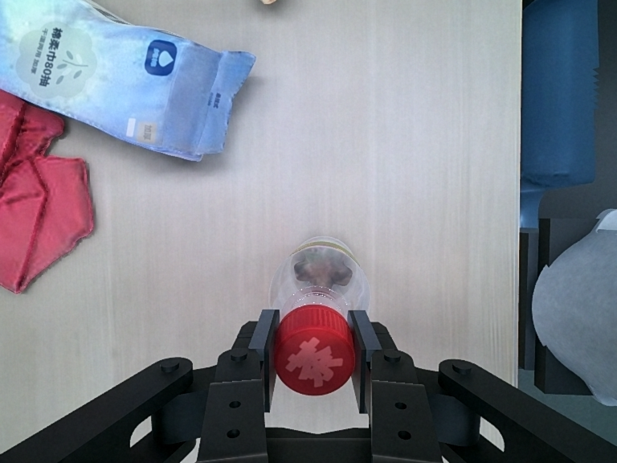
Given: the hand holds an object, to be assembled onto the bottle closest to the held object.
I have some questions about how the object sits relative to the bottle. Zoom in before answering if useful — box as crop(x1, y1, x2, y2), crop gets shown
crop(230, 260, 380, 410)
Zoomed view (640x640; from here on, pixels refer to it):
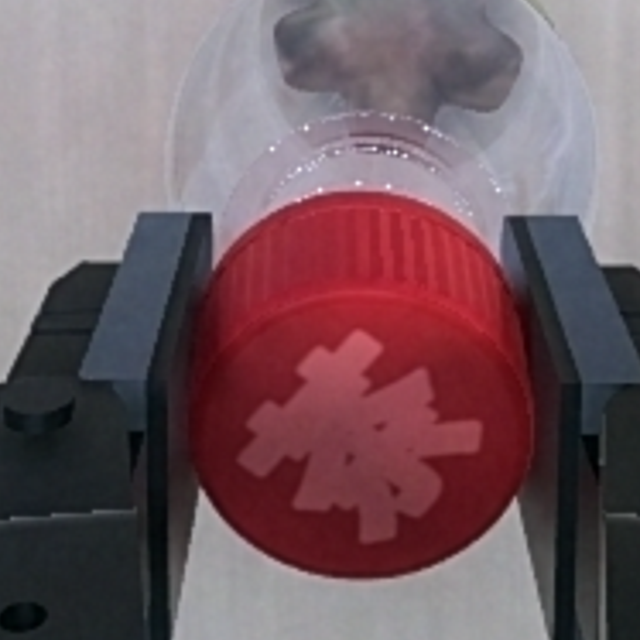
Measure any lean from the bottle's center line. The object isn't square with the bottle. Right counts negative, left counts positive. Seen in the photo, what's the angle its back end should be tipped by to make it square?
5.3°
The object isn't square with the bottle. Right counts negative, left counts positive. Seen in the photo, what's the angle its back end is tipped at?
-5.3°
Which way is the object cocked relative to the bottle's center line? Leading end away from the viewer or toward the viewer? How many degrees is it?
13.2 deg toward
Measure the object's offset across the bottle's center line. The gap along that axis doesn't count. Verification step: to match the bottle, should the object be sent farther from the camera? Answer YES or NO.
YES
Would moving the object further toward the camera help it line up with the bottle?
No
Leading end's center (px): (358, 334)
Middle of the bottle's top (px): (362, 305)
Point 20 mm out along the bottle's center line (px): (351, 375)
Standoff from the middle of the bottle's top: 11.2 mm
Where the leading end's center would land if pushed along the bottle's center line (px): (363, 297)
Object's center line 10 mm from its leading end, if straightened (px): (352, 372)
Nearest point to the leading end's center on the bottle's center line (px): (356, 342)
